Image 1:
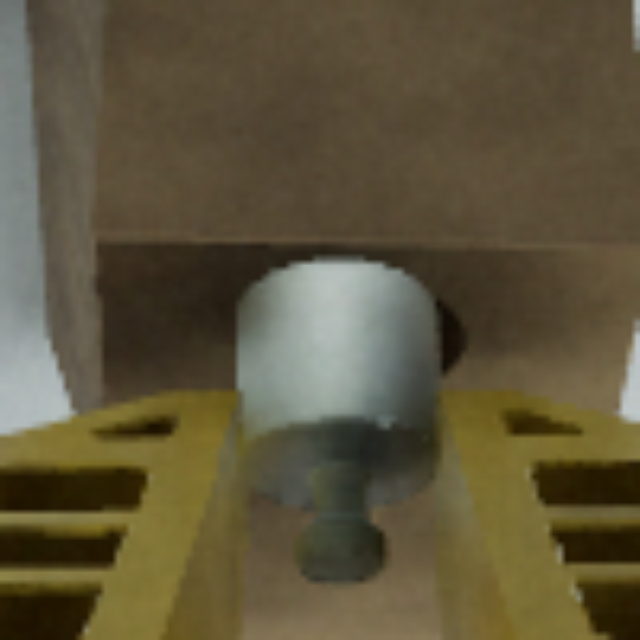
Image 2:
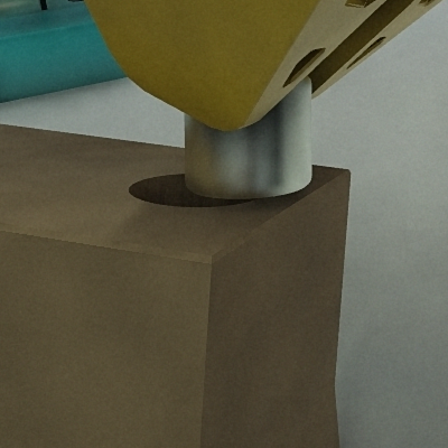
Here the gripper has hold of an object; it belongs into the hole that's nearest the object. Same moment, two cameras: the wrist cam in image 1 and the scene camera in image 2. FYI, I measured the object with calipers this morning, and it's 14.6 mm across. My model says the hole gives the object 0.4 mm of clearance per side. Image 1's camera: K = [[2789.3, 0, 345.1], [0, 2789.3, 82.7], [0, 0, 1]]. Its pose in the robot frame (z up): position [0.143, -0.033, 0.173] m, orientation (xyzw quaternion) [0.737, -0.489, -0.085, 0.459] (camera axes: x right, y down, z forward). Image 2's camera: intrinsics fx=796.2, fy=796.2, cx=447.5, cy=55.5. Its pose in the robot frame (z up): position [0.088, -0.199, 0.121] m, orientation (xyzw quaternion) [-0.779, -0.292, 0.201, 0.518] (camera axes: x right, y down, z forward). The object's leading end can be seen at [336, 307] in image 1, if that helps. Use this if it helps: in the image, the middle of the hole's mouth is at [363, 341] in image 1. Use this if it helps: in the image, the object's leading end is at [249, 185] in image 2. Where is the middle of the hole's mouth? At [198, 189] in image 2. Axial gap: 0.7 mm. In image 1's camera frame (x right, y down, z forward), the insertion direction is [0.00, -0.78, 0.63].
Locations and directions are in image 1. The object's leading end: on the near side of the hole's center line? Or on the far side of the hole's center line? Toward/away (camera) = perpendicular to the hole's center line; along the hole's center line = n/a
near side
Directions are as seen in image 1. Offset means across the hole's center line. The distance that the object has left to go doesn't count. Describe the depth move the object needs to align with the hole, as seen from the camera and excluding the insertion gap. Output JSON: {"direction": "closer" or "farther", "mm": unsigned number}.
{"direction": "farther", "mm": 5.5}
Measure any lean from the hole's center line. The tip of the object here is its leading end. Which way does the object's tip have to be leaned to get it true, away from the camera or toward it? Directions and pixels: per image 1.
Away
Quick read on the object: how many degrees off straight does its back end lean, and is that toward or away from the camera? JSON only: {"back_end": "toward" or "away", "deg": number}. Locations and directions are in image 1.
{"back_end": "away", "deg": 4}
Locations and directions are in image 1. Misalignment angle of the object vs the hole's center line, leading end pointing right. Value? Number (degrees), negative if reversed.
-1
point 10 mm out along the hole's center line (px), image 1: [364, 457]
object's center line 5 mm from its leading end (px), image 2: [249, 143]
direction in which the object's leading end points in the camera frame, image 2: [-0.01, 1.00, 0.08]
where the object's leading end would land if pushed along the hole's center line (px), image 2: [249, 191]
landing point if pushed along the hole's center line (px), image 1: [336, 299]
